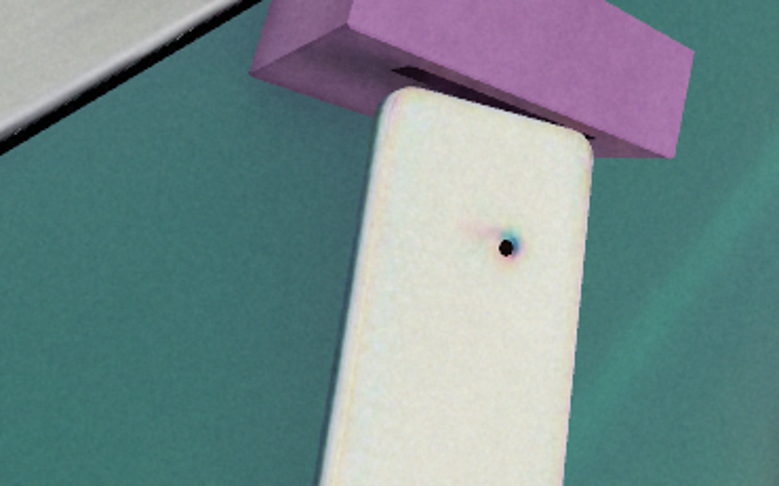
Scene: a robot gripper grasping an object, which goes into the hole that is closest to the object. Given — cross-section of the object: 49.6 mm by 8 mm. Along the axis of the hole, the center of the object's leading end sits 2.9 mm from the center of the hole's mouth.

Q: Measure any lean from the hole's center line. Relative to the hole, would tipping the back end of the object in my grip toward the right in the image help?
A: No
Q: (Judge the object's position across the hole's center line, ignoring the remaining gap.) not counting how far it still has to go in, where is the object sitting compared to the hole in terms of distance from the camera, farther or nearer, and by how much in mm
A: nearer, 7.6 mm
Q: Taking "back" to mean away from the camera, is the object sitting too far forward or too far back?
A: too far forward
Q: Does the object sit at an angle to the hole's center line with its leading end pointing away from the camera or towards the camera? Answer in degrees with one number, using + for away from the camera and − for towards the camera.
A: 2
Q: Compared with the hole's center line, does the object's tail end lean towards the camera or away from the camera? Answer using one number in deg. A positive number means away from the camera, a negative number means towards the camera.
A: -2
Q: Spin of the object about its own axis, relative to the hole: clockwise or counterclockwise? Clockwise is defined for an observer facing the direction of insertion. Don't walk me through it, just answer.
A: Counterclockwise
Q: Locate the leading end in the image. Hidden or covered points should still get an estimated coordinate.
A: [495, 111]
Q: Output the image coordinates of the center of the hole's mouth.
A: [502, 107]
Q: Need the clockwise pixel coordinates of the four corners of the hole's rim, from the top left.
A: [390, 70], [410, 64], [599, 139], [572, 140]
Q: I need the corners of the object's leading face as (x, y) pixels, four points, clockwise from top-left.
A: [388, 88], [403, 80], [591, 132], [569, 136]
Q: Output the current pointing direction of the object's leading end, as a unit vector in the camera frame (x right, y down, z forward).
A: [0.13, -0.97, 0.18]
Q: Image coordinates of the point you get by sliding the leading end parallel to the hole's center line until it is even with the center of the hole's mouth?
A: [498, 98]
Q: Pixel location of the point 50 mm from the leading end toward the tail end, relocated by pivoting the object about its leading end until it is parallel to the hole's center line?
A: [438, 352]
